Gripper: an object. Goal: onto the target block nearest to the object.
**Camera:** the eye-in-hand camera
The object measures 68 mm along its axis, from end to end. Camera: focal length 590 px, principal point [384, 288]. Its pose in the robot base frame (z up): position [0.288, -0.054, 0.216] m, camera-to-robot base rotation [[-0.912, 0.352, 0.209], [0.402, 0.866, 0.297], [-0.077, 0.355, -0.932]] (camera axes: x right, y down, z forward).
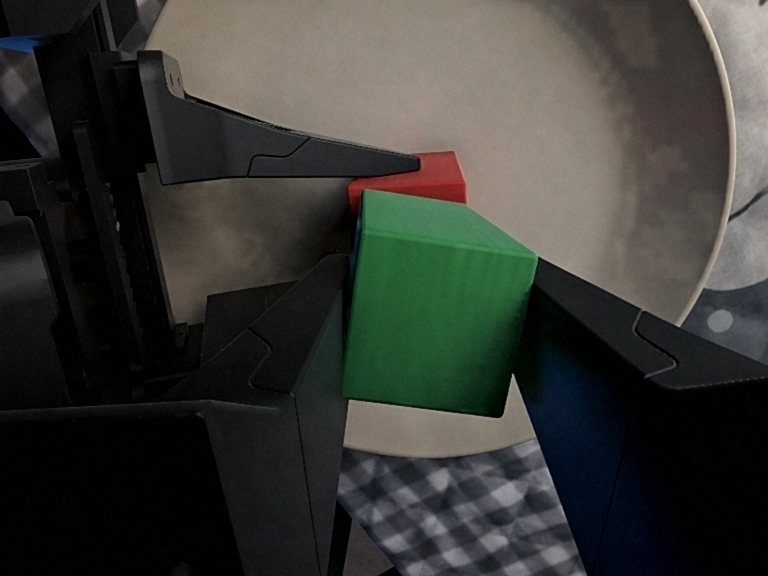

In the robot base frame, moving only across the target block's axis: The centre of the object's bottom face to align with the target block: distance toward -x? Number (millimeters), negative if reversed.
0.8
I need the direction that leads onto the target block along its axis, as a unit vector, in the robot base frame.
[0.00, 0.00, -1.00]
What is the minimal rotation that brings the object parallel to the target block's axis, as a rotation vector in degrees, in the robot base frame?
[-3, 8, 0]
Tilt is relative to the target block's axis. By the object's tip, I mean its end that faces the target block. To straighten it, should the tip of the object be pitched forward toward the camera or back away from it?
The tip should be pitched forward toward the camera.
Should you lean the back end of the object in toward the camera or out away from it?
away
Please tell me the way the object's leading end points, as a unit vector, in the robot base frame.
[0.14, 0.06, -0.99]
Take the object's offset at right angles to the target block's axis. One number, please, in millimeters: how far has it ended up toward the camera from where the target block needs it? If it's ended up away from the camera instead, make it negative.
-0.6 mm
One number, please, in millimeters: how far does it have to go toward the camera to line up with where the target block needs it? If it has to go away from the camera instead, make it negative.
+0.6 mm
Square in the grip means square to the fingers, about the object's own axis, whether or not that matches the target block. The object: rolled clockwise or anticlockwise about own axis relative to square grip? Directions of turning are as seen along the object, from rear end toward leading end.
clockwise
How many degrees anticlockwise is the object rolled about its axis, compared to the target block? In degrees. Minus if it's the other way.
-13
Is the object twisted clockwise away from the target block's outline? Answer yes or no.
Yes
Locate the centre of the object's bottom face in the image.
[405, 248]
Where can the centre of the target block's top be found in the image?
[408, 242]
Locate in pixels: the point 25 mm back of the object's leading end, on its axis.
[413, 268]
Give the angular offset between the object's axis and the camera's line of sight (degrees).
11°
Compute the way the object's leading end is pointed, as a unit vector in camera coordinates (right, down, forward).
[-0.03, -0.25, 0.97]
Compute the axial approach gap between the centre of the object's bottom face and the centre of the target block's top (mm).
3.8 mm
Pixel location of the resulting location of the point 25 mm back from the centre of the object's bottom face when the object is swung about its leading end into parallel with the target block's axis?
[401, 280]
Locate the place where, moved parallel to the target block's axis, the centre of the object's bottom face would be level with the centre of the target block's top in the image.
[406, 244]
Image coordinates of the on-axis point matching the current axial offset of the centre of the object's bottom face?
[408, 246]
